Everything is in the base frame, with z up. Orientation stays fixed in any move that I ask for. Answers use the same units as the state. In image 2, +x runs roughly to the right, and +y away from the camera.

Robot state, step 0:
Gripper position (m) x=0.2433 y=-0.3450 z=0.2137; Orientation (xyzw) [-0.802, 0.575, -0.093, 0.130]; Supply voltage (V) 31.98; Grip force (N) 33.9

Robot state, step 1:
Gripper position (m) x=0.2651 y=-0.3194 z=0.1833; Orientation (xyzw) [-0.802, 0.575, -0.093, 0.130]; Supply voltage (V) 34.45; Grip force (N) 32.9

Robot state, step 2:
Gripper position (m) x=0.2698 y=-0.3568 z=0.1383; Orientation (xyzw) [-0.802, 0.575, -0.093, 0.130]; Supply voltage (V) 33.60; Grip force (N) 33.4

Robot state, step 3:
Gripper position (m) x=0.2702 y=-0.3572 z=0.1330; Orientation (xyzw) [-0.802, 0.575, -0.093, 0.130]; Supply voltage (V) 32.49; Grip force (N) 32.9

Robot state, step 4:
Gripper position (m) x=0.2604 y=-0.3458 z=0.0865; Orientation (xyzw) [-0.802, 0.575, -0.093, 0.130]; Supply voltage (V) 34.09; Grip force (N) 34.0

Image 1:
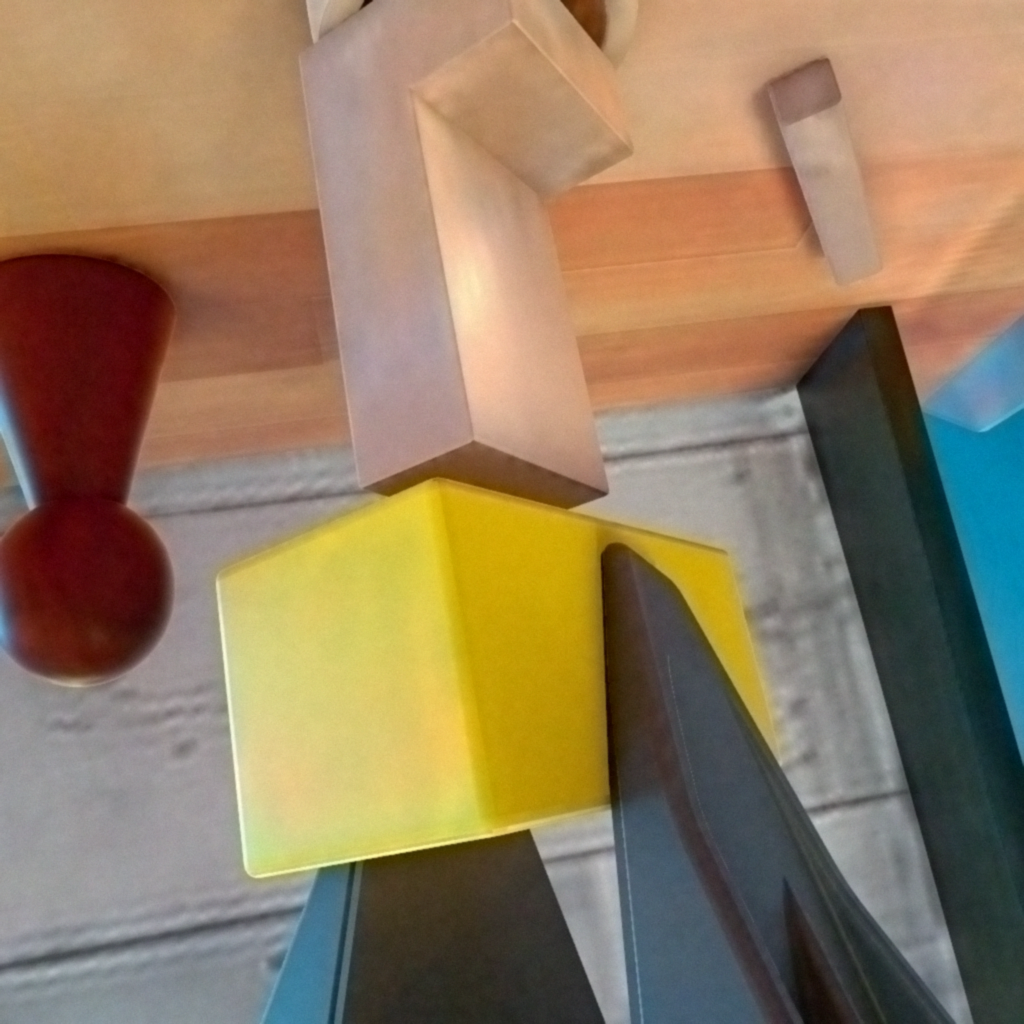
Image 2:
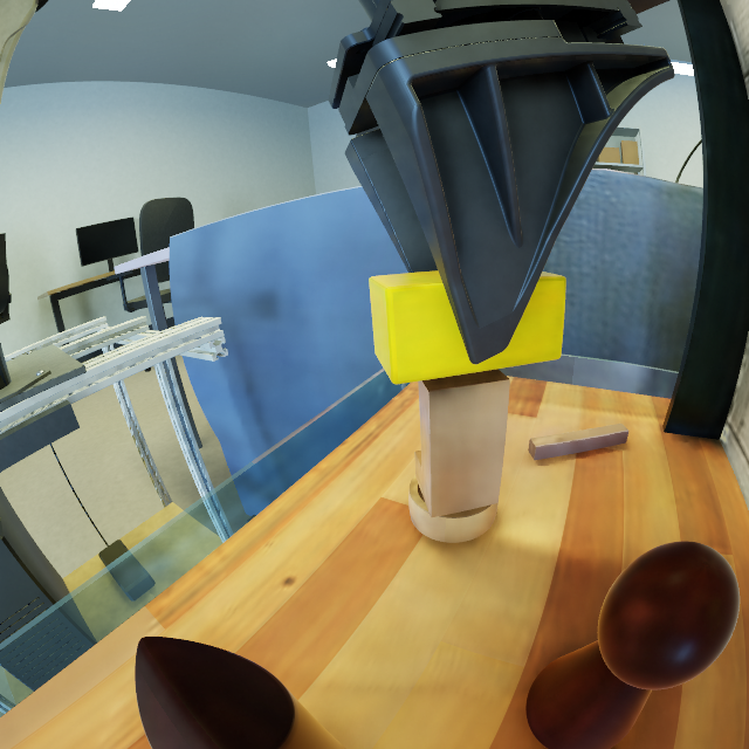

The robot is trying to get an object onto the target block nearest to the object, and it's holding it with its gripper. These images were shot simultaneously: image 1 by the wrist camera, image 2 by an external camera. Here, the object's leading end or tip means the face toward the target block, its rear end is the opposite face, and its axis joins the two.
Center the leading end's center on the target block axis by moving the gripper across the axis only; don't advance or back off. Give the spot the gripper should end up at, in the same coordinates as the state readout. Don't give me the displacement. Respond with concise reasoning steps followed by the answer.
Now at x=0.2604 y=-0.3458 z=0.0865
Move by x=-0.0015 y=0.0005 z=0.0000
x: 0.2604 - 0.0015 = 0.2589
y: -0.3458 + 0.0005 = -0.3453
z: 0.0865 + 0.0000 = 0.0865
Final answer: x=0.2589 y=-0.3453 z=0.0865
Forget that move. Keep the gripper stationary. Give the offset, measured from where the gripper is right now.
x=0.0000 y=0.0000 z=0.0000
